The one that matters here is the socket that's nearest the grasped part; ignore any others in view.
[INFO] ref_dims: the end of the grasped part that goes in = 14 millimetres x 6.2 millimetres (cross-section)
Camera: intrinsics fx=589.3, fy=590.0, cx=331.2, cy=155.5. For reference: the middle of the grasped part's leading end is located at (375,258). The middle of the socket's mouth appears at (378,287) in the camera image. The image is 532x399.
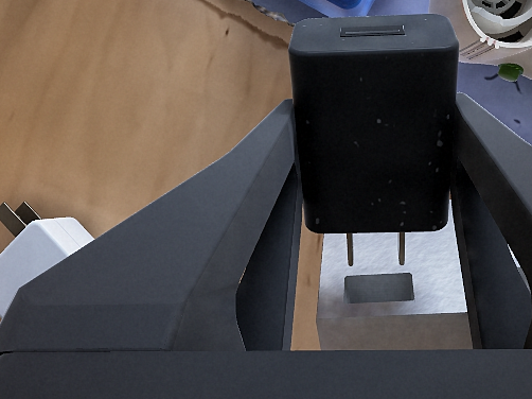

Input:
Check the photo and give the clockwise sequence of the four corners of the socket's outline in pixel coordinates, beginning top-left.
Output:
(344,275), (411,272), (414,300), (343,303)

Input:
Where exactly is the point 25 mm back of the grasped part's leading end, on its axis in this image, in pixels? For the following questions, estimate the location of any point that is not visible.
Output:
(374,175)

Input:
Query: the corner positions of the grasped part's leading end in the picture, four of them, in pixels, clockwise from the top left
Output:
(348,250), (403,249), (404,266), (347,267)

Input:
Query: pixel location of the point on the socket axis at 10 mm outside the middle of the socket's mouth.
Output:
(375,258)

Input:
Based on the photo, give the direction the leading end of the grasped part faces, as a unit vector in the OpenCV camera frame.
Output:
[0.05, 0.85, 0.53]

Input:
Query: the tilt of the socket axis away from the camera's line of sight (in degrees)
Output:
46.0

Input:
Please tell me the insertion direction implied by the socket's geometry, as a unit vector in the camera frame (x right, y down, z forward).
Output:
[0.11, 0.85, 0.52]

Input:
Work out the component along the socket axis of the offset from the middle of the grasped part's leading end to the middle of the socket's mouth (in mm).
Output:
10.7

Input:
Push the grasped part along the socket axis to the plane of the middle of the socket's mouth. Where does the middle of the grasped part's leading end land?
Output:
(378,289)

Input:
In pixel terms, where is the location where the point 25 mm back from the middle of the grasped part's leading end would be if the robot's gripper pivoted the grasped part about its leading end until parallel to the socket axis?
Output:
(368,175)

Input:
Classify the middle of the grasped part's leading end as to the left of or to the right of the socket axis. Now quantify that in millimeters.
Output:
0.1 mm right

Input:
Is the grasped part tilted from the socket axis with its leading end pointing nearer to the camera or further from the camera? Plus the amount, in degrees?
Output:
0.5° further

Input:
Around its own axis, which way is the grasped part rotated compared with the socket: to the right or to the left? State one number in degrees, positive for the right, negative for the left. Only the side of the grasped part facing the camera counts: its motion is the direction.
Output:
+0.7

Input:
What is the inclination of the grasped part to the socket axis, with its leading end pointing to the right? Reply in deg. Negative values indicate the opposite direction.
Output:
-3.3

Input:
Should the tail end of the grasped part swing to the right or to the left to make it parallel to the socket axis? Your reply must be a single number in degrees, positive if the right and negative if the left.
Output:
-3.3

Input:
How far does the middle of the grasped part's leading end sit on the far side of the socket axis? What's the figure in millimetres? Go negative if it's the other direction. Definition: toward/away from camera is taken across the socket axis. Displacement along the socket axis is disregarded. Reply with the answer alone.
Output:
-0.7

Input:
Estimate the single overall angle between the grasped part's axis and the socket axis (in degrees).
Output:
3.3

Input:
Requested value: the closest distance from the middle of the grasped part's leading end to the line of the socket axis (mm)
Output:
0.7
